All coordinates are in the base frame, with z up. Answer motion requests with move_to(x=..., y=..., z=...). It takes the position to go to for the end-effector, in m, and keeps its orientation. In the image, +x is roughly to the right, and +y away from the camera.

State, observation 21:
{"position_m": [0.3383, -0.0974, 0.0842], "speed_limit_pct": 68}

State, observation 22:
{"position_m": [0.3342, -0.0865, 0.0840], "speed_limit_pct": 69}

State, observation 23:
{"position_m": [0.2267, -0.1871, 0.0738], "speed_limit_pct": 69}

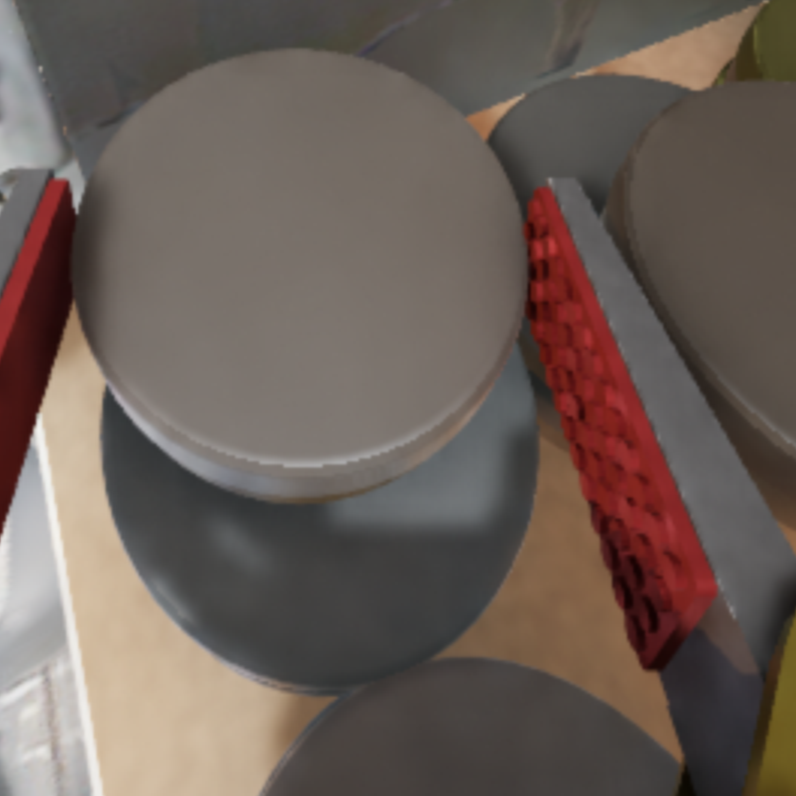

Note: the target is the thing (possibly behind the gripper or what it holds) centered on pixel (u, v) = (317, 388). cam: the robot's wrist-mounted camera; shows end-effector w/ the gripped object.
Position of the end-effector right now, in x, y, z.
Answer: [0.2267, -0.1871, 0.0738]
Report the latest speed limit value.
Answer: 69%
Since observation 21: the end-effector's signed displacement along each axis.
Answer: [-0.1116, -0.0897, -0.0104]
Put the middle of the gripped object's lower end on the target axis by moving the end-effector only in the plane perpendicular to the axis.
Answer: move_to(x=0.2298, y=-0.2070, z=0.0738)
